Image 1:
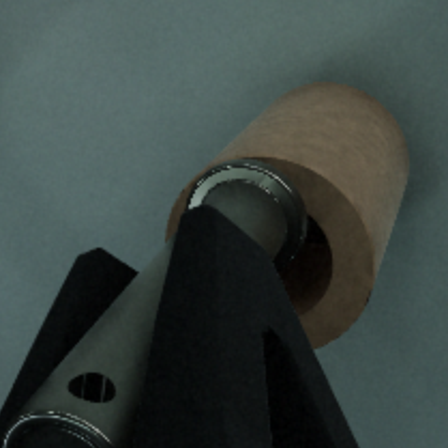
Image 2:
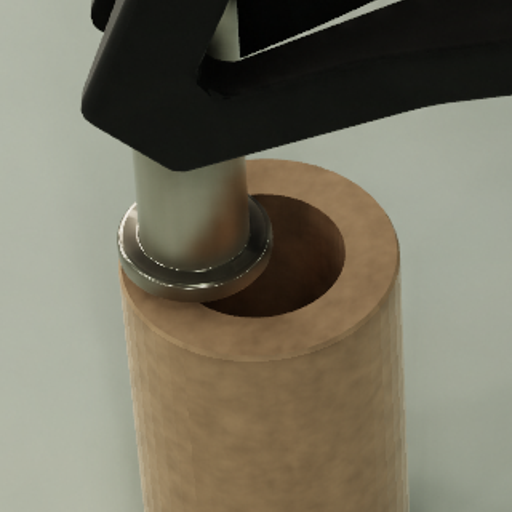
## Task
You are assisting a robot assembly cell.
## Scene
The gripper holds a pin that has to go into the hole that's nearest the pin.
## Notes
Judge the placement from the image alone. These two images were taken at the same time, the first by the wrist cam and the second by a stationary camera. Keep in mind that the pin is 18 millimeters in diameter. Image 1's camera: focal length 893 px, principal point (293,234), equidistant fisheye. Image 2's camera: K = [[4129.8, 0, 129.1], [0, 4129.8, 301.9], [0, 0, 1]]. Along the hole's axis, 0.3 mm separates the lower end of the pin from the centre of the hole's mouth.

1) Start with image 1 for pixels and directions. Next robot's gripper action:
Shift the pin 2.6 mm right and 6.9 mm down in the image. Then guide it straight in.
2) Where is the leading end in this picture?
(248,216)
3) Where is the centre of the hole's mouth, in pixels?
(266,260)
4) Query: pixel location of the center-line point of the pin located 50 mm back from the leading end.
(116,397)
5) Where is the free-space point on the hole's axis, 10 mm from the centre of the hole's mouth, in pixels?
(249,288)
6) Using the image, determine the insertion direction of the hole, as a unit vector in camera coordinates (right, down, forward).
[0.22, -0.36, 0.91]
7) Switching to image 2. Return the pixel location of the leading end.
(195,249)
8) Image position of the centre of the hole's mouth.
(258,255)
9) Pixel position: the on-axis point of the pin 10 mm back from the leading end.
(191,188)
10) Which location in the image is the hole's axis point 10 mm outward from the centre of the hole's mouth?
(254,193)
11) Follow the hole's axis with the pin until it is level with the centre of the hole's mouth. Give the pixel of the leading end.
(195,251)
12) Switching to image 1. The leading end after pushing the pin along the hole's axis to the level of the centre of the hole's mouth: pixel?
(248,215)
